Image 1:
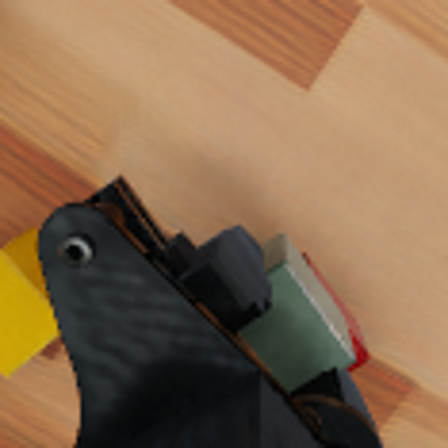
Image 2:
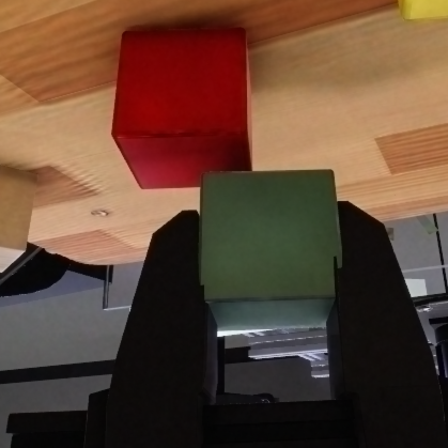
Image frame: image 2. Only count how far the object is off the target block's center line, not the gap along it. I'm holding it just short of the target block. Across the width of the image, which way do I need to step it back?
To the left.
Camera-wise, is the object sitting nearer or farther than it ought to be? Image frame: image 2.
farther
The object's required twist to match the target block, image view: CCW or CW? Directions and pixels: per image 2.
CCW
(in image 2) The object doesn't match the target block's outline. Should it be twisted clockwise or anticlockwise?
anticlockwise
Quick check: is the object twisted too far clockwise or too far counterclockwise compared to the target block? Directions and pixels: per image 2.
clockwise
